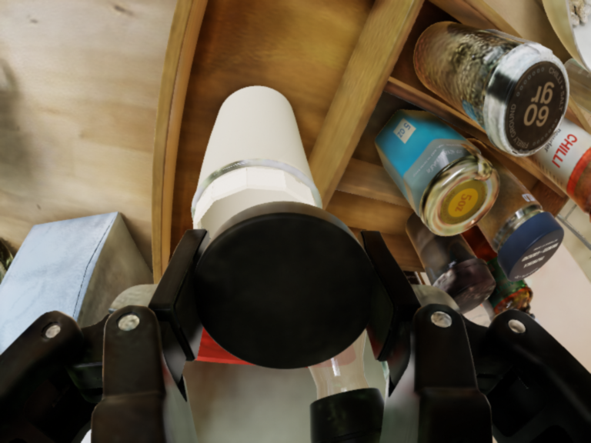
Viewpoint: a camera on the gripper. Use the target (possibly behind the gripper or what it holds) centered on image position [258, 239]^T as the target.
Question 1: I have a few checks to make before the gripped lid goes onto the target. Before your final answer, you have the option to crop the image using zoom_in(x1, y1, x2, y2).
zoom_in(130, 120, 440, 430)
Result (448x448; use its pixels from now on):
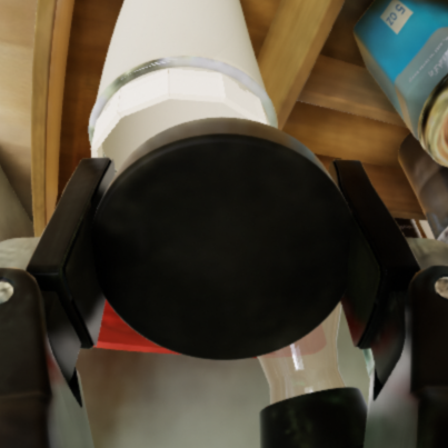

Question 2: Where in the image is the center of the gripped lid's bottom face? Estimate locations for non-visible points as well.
(222, 233)

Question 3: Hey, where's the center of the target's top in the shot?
(185, 172)

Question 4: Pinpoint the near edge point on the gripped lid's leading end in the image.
(217, 114)

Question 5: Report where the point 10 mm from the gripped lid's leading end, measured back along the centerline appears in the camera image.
(223, 258)

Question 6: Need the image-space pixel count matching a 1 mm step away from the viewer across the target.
3.0

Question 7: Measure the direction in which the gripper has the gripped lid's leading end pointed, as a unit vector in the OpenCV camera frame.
[-0.05, -0.29, 0.96]

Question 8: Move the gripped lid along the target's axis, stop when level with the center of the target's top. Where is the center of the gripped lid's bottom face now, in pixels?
(214, 176)

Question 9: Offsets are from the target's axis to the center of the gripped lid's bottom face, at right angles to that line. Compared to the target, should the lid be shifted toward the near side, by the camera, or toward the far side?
Toward the near side, 2.3 mm.

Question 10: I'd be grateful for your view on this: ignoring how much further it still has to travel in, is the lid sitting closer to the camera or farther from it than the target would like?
farther

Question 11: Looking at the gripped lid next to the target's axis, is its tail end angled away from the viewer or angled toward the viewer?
Toward

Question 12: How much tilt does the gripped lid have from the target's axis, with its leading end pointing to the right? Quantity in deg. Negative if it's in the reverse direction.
4

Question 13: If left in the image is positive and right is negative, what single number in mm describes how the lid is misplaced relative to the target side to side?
-6.8 mm

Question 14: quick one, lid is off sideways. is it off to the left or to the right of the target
to the right
